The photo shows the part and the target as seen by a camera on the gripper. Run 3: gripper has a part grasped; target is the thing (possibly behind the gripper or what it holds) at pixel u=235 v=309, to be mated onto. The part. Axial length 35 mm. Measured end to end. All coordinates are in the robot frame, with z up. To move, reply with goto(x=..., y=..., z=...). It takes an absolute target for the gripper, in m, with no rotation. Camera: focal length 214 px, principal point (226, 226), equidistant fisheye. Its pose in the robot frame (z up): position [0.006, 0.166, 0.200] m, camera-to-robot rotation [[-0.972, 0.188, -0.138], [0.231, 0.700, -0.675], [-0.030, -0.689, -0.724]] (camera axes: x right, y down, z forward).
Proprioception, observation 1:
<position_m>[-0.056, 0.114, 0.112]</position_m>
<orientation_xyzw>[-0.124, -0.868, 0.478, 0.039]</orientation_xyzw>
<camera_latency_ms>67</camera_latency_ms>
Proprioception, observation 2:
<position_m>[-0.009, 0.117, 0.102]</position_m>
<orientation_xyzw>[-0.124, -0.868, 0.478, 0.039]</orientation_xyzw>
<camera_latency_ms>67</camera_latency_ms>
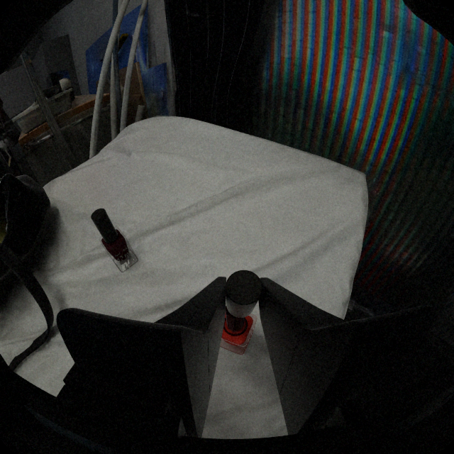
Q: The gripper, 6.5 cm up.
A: goto(x=-0.009, y=0.117, z=0.167)
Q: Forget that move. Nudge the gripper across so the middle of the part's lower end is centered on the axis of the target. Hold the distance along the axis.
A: goto(x=-0.006, y=0.118, z=0.102)
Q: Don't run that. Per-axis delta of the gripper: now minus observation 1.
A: [0.047, 0.003, -0.010]
